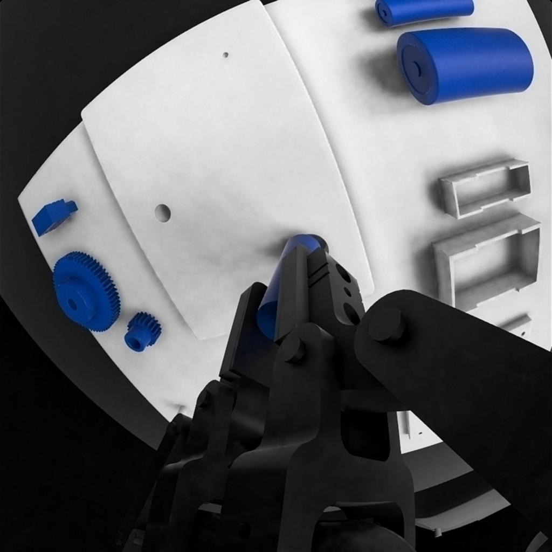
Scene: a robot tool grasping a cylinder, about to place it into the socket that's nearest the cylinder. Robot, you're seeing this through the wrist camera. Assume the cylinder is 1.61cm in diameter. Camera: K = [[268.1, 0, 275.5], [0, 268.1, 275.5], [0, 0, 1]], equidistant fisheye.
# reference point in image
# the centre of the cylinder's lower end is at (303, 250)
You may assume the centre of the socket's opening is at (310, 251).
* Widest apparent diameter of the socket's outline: 37 px
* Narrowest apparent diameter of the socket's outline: 34 px
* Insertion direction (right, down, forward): [0.10, -0.45, 0.89]
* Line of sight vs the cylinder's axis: 26 deg
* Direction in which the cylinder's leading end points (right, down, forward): [0.21, -0.51, 0.84]
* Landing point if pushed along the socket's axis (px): (303, 247)
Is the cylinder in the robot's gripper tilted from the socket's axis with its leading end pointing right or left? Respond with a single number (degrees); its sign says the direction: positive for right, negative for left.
6
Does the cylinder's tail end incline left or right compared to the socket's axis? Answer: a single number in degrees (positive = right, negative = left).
-6
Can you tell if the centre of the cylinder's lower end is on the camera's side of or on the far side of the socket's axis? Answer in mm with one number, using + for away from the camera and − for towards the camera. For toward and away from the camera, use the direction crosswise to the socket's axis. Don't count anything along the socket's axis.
-1.9
